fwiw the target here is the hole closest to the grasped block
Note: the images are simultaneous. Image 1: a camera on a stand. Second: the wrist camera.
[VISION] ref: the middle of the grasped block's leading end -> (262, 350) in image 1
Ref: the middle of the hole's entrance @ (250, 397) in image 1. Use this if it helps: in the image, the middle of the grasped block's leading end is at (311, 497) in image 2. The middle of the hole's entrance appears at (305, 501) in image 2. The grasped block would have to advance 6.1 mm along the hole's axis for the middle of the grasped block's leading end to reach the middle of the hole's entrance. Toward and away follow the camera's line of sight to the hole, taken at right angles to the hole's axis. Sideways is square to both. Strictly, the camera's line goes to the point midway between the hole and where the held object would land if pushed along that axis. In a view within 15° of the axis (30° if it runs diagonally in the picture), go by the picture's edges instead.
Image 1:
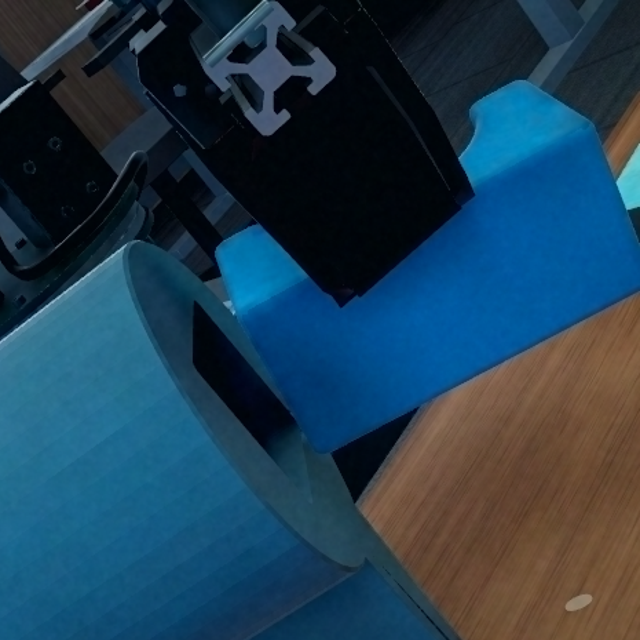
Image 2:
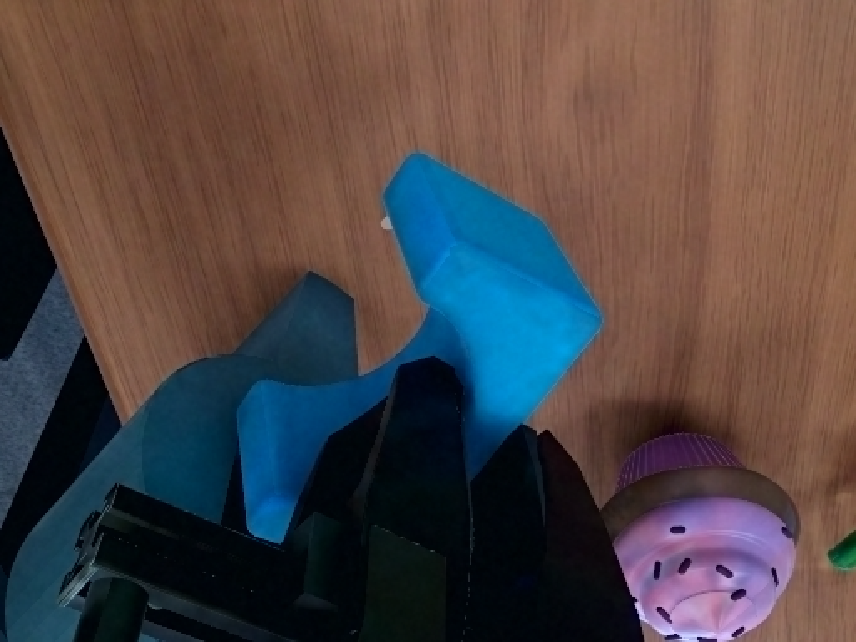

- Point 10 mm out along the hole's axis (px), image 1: (299, 363)
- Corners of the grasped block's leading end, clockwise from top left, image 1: (209, 245), (284, 377), (318, 462), (234, 316)
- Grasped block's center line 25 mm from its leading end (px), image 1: (398, 279)
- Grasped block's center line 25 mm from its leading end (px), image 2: (392, 393)
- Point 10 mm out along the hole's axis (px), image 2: (338, 471)
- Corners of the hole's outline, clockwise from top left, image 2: (246, 402), (376, 474), (368, 606), (218, 533)
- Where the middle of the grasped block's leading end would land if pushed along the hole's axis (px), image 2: (291, 515)
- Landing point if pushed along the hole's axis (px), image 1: (232, 370)
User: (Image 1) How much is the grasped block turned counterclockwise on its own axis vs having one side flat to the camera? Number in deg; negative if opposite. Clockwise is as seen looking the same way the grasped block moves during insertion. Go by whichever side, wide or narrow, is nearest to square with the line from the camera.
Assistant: 28
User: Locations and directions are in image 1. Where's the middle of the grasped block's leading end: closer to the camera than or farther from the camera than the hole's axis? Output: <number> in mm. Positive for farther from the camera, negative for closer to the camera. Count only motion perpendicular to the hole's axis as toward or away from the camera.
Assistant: 0.7
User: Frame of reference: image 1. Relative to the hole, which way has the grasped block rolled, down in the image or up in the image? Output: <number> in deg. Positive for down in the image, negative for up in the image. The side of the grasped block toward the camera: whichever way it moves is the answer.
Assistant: 8
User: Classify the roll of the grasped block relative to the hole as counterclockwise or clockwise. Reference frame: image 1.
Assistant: Counterclockwise
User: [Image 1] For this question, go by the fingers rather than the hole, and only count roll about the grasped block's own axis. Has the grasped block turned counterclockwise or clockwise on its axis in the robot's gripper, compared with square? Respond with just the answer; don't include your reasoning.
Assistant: Counterclockwise
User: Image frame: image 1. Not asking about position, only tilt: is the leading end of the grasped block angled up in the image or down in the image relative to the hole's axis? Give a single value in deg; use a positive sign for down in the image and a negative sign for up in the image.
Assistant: -8
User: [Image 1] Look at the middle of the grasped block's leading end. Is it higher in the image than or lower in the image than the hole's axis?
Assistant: Higher
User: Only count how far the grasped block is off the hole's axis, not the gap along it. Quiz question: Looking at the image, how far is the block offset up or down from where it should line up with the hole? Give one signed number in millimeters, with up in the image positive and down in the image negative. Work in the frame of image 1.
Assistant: +5.3 mm
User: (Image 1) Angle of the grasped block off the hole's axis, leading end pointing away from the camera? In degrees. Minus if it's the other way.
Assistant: -7
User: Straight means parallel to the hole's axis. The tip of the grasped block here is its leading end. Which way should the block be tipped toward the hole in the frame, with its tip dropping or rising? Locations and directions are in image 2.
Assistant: rising
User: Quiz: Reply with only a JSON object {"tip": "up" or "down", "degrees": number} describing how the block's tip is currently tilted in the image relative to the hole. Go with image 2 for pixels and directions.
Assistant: {"tip": "down", "degrees": 9}
